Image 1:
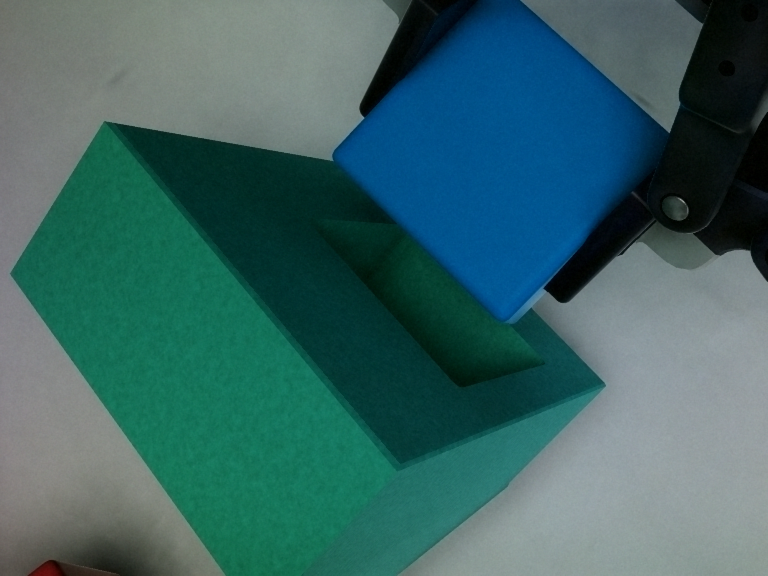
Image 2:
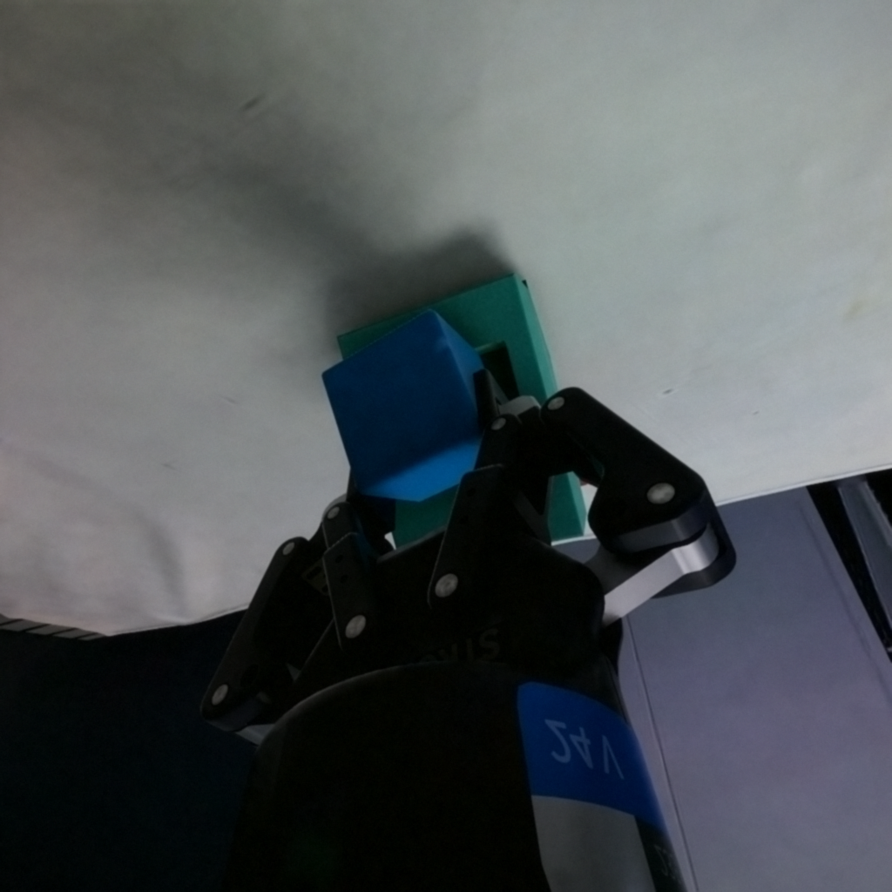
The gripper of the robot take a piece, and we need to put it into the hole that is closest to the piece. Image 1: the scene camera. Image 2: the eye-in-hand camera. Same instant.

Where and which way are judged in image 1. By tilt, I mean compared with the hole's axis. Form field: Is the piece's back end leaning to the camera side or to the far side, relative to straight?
The back end leans 16° to the far side.

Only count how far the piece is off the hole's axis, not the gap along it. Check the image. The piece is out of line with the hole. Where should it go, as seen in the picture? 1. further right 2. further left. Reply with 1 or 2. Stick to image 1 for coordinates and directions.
1

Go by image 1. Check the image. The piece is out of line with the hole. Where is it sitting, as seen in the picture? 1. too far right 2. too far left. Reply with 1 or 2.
2

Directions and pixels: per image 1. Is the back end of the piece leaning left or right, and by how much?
Right, 4°
